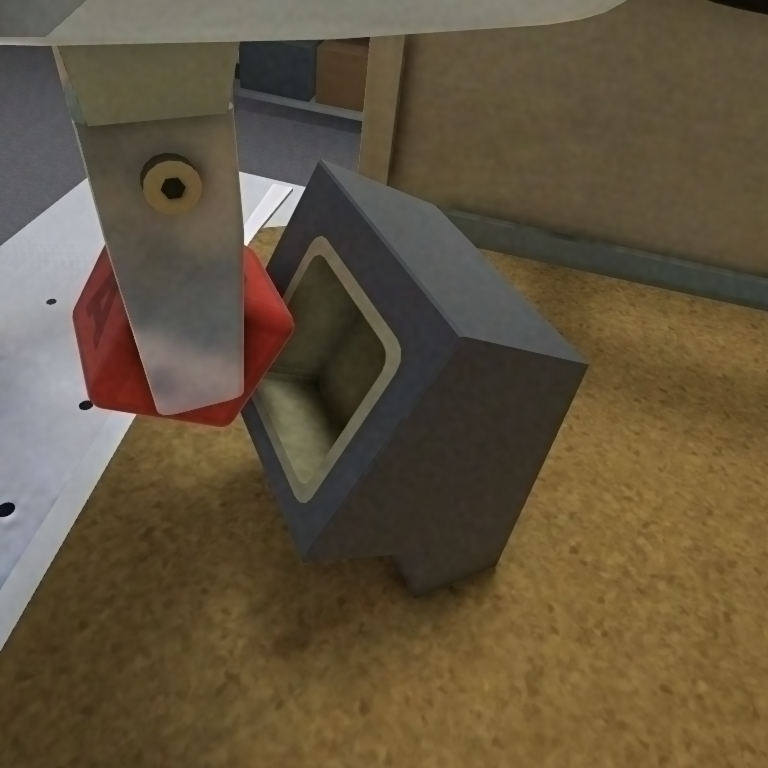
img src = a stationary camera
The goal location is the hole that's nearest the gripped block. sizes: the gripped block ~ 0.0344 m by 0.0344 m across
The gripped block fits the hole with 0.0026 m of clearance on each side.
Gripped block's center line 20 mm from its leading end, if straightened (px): (165, 324)
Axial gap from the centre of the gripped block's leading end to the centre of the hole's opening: 6.4 mm
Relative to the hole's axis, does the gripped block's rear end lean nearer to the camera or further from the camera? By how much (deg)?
3 deg nearer
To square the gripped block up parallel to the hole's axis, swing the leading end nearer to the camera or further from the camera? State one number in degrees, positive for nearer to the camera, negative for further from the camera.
+3
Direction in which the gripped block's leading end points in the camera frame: [0.71, 0.19, 0.68]
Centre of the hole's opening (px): (310, 366)
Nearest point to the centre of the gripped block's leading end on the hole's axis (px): (286, 363)
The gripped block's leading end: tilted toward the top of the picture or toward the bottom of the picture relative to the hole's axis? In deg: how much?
5 deg down
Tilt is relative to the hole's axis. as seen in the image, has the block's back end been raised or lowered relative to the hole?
it's been raised.
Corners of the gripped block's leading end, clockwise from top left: (257, 249), (301, 327), (231, 431), (198, 346)
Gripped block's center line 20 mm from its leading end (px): (169, 317)
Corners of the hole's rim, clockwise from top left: (317, 247), (391, 356), (303, 490), (250, 374)
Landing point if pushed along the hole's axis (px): (267, 341)
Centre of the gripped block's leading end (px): (245, 338)
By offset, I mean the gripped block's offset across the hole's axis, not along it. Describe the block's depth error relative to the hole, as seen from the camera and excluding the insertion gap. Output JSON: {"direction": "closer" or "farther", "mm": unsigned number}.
{"direction": "farther", "mm": 21.3}
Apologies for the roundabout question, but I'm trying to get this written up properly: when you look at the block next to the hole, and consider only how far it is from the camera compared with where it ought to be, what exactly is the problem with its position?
It's too far from the camera
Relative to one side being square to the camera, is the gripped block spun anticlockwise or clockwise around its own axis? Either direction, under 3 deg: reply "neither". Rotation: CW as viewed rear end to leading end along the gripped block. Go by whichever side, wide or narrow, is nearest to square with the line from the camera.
Clockwise
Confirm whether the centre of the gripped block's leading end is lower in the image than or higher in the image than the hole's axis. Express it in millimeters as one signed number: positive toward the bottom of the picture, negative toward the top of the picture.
-4.3
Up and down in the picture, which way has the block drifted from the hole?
Up
